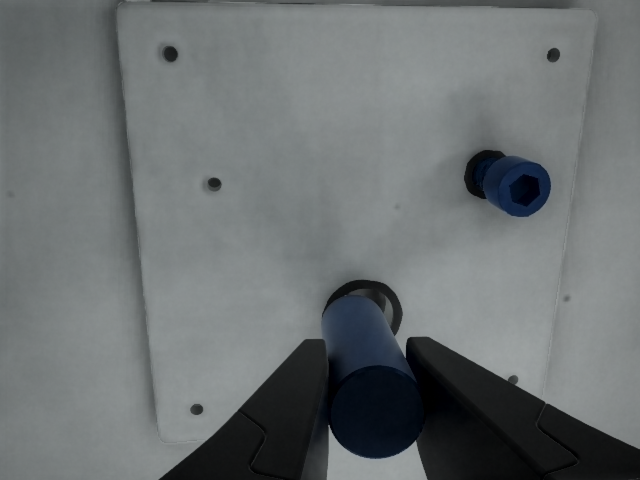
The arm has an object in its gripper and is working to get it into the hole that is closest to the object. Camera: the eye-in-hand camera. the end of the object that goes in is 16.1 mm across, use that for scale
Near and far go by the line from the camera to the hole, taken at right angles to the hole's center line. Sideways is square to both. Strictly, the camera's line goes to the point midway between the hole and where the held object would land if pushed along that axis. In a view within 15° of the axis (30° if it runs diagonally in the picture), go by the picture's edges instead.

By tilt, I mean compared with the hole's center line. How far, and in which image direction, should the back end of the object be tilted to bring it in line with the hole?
3° to the right

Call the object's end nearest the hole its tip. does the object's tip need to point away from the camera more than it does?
no

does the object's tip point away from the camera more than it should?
yes

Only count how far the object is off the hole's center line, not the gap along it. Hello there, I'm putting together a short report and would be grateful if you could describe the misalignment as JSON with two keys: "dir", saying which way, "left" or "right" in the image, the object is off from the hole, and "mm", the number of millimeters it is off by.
{"dir": "left", "mm": 3.0}

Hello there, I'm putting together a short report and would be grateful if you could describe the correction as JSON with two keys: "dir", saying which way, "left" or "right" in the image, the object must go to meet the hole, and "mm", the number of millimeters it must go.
{"dir": "right", "mm": 3.0}

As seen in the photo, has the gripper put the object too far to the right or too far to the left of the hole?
It has put it too far to the left.

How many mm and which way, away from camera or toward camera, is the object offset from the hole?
4.3 mm toward the camera.

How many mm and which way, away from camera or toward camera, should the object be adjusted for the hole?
4.3 mm away from the camera.

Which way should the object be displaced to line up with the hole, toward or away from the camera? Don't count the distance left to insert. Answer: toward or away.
away
